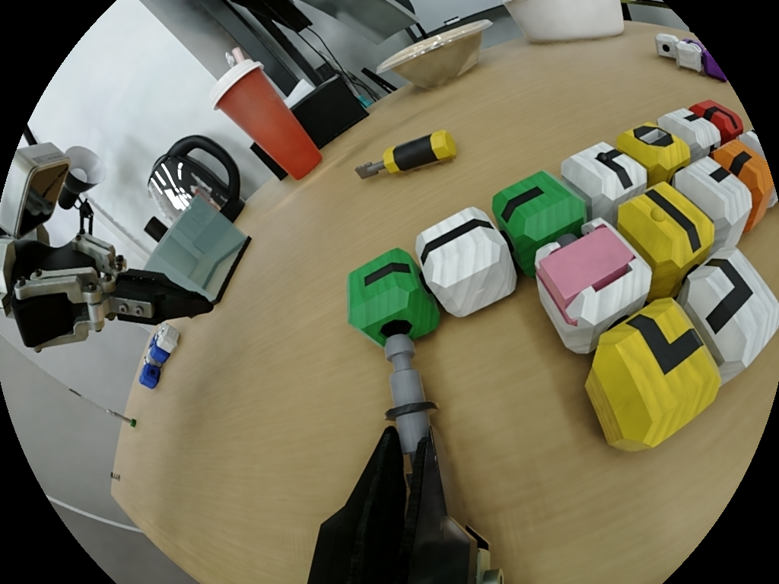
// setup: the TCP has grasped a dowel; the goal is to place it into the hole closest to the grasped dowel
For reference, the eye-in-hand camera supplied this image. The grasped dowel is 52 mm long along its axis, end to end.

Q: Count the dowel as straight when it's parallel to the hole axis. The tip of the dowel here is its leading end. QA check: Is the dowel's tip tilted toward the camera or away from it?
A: The tip is tilted 6.8° toward the camera.
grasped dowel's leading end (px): (397, 338)
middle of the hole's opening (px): (396, 330)
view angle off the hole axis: 56.4°
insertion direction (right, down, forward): [-0.14, -0.73, 0.66]
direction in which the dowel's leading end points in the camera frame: [-0.15, -0.81, 0.57]
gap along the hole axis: 3.4 mm
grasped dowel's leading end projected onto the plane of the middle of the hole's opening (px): (396, 330)
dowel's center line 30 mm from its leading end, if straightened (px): (413, 422)
